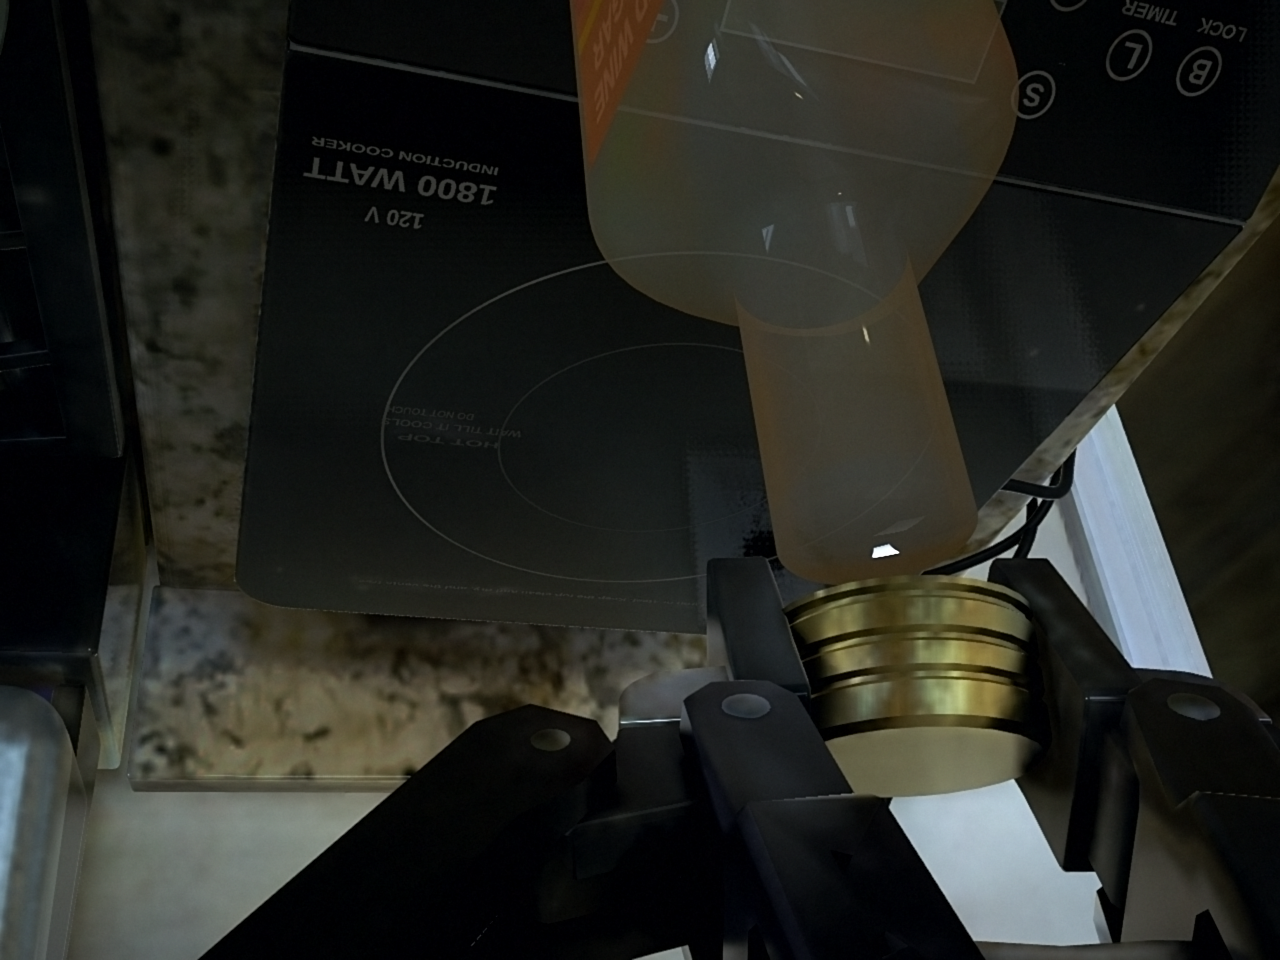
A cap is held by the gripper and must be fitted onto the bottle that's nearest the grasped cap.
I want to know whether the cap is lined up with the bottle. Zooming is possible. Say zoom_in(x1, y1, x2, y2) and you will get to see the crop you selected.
zoom_in(630, 310, 1100, 780)
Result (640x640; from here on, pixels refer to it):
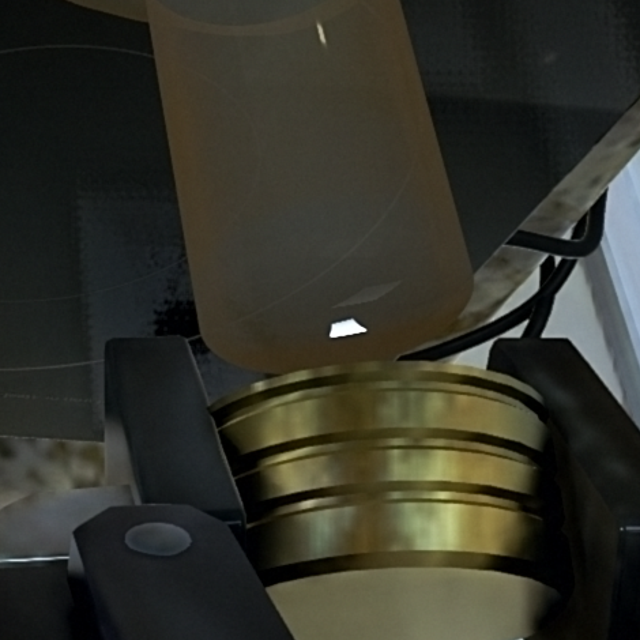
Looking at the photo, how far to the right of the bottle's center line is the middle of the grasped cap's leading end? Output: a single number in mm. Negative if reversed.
0
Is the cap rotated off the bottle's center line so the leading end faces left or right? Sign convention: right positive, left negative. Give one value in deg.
5.6
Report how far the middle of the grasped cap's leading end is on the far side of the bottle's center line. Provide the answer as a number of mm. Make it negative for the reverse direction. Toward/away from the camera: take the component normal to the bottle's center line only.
0
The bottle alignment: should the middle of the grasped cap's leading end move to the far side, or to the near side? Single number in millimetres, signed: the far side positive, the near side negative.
0
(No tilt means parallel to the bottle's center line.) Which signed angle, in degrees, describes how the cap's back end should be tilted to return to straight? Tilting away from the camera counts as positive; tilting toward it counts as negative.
-4.5°
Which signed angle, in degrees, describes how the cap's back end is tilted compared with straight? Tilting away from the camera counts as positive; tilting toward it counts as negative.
+4.5°
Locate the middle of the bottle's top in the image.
(335, 307)
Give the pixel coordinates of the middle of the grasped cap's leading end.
(363, 430)
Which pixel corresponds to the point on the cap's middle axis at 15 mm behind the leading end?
(381, 600)
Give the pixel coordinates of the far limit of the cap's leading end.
(377, 488)
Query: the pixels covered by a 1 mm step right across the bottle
11.3
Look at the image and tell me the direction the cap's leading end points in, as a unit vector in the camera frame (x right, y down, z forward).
[-0.01, -0.88, 0.47]
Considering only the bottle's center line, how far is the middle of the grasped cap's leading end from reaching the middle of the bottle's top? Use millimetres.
12 mm
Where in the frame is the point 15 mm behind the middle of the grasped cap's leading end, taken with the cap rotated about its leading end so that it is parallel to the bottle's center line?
(398, 593)
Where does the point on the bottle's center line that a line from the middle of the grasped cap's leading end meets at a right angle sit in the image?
(361, 428)
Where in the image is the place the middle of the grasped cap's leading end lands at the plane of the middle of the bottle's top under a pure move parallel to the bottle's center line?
(337, 309)
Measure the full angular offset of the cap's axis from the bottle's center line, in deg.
7.2°
